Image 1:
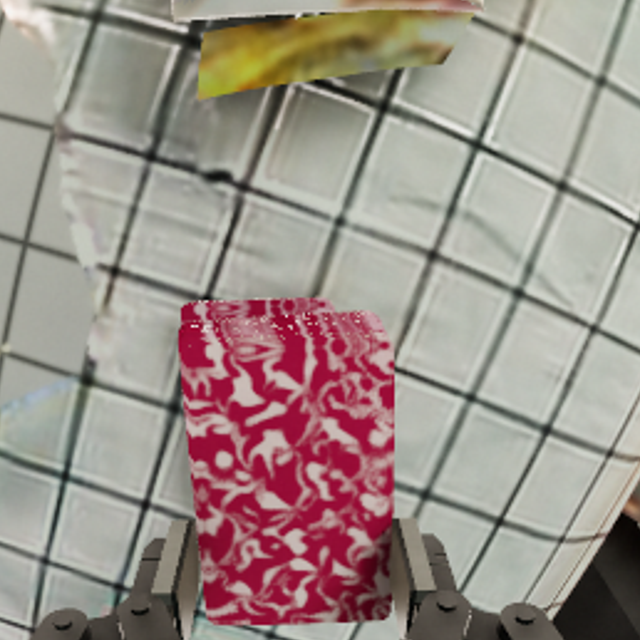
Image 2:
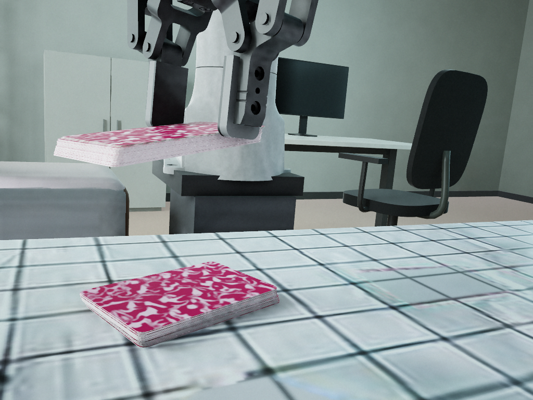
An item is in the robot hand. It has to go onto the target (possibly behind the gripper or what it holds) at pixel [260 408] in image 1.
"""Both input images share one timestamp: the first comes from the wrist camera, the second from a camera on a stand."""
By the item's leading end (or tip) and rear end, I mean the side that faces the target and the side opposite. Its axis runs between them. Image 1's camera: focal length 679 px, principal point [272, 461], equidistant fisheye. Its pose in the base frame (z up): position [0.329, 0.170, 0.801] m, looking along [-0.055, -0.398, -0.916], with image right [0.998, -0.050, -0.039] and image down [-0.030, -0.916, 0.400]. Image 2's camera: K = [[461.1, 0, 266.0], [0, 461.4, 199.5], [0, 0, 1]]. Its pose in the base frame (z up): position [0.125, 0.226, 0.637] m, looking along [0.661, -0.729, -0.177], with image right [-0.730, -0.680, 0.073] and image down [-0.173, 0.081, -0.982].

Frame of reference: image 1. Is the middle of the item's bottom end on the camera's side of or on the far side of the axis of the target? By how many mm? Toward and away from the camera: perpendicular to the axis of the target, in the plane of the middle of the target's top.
camera's side, 9 mm
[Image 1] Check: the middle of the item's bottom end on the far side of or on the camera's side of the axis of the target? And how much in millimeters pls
camera's side, 9 mm
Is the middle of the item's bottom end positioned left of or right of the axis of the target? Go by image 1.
right
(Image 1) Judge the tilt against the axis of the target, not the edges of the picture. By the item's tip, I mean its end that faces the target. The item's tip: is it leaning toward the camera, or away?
away
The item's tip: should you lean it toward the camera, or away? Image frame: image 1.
toward
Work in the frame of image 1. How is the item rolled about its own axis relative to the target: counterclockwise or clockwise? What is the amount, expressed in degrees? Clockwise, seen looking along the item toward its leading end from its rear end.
counterclockwise, 1.2 degrees
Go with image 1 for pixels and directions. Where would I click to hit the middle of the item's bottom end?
[288, 465]
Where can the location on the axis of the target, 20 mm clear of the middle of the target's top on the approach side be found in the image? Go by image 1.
[257, 425]
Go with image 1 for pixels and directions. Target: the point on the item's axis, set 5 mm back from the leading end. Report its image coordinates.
[288, 469]
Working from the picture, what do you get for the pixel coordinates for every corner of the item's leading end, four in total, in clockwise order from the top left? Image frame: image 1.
[177, 322], [380, 309], [386, 592], [205, 601]
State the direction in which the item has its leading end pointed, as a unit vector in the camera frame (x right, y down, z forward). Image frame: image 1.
[0.03, -0.28, 0.96]
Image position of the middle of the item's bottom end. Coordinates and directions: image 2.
[162, 147]
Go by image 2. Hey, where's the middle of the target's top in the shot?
[184, 289]
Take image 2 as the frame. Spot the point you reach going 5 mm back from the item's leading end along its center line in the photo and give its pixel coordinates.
[162, 137]
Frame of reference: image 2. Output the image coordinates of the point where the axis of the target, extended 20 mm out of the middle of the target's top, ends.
[185, 252]
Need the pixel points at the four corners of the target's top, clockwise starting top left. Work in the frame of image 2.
[76, 291], [212, 260], [280, 287], [140, 334]
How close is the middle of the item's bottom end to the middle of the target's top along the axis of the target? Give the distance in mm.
73 mm
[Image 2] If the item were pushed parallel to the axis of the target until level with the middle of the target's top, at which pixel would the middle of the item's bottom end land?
[158, 285]
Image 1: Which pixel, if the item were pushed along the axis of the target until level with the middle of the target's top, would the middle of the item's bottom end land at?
[291, 390]
